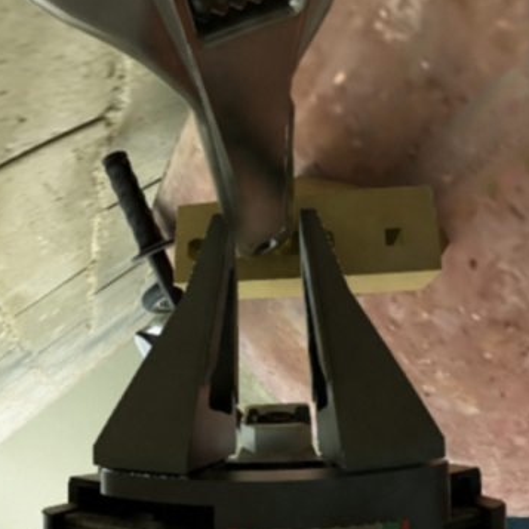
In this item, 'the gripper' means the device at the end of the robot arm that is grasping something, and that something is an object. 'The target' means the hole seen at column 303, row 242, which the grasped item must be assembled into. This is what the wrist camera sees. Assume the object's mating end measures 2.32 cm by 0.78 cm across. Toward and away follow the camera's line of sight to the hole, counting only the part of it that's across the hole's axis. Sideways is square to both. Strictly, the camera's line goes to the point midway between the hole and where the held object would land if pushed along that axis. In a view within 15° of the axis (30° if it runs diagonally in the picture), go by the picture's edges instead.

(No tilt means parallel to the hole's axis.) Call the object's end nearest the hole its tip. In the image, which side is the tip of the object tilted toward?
Left
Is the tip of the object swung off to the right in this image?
No.
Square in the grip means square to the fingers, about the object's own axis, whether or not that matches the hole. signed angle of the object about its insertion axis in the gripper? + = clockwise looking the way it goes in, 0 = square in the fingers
-23°
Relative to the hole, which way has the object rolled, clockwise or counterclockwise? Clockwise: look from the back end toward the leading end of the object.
counterclockwise
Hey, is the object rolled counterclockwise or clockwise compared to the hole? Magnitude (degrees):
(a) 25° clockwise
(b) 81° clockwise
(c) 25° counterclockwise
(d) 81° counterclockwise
c
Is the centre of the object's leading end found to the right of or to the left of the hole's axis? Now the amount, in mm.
left, 15 mm
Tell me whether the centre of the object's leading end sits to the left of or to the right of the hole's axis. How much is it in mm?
left, 15 mm
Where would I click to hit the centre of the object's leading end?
(265,247)
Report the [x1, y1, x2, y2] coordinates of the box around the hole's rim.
[272, 229, 334, 255]
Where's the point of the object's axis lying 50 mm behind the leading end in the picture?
(257,196)
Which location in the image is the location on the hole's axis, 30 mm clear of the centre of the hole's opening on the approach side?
(294,217)
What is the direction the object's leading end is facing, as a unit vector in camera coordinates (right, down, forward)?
[0.08, 0.28, 0.96]
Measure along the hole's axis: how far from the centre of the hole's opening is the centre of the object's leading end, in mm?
1 mm
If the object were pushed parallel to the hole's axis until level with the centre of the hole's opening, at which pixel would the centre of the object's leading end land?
(266,248)
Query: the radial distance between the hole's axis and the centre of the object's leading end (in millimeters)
15 mm
